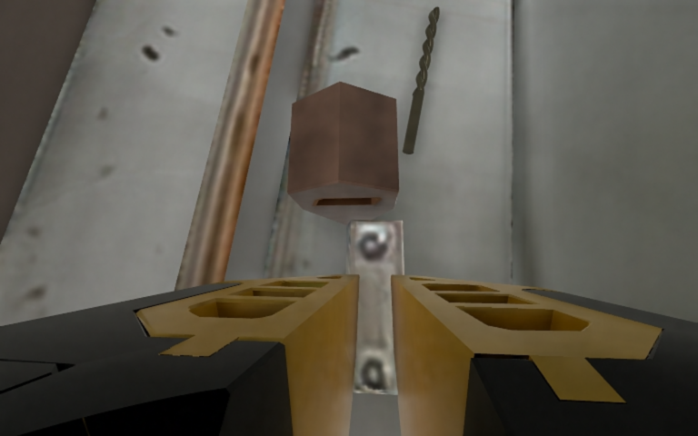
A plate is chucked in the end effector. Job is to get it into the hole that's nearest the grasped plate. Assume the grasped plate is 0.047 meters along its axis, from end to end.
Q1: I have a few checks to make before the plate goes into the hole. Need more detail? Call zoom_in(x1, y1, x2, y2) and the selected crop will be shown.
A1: zoom_in(240, 90, 580, 430)
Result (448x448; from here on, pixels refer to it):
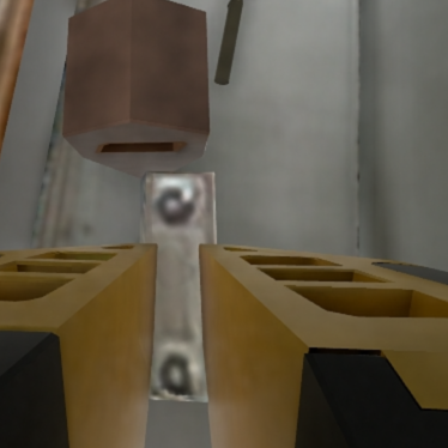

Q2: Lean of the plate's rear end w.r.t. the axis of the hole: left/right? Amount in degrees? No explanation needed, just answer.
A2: 0°

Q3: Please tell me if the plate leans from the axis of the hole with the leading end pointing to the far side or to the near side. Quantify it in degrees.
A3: Far side, 1°

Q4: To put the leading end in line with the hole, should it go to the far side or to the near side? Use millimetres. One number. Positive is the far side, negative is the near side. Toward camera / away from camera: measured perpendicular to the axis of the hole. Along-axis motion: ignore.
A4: -2.7

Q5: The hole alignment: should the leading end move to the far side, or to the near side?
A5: Near side

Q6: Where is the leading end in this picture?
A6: [176, 172]

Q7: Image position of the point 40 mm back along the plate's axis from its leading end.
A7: [178, 367]

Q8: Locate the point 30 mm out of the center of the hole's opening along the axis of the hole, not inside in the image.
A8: [137, 289]

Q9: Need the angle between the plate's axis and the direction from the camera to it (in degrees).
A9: 77°

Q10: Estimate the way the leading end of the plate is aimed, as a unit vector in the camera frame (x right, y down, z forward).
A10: [0.01, -0.97, 0.24]

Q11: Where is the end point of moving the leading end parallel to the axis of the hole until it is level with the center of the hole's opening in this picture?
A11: [176, 150]

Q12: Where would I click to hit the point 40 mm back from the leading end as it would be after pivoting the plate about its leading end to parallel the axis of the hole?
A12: [178, 366]
